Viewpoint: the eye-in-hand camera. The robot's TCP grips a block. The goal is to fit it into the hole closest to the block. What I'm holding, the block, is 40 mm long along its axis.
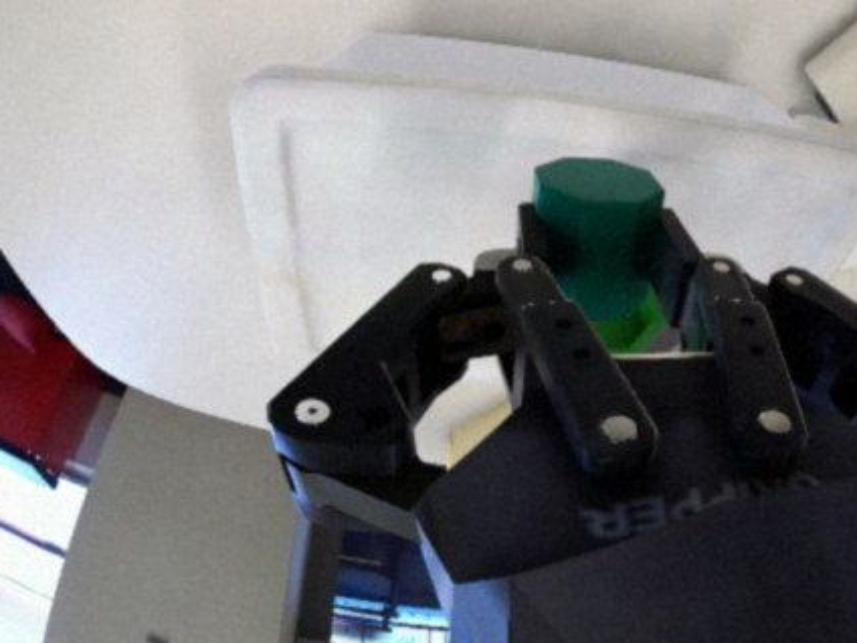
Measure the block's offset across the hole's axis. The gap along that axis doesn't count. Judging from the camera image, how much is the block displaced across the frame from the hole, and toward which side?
4 mm toward the left

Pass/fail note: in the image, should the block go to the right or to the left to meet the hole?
To the right

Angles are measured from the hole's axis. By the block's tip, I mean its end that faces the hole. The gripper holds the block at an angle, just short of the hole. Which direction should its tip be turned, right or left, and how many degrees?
Right, 2 degrees

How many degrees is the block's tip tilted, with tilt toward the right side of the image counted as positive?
-2°

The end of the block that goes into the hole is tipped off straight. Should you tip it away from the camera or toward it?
away

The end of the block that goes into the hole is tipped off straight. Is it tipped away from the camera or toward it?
toward

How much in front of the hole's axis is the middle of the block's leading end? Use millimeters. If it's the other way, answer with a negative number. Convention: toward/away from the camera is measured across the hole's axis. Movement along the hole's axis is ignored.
6

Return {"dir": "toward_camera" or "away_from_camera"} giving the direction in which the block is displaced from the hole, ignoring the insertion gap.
{"dir": "toward_camera"}
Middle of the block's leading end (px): (586, 290)
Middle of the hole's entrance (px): (595, 306)
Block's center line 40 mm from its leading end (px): (599, 176)
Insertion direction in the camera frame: [0.03, 0.78, 0.63]
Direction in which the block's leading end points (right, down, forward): [-0.05, 0.91, 0.41]
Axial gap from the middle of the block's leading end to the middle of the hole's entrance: 15 mm
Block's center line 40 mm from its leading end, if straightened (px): (593, 193)
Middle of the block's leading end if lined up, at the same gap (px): (598, 277)
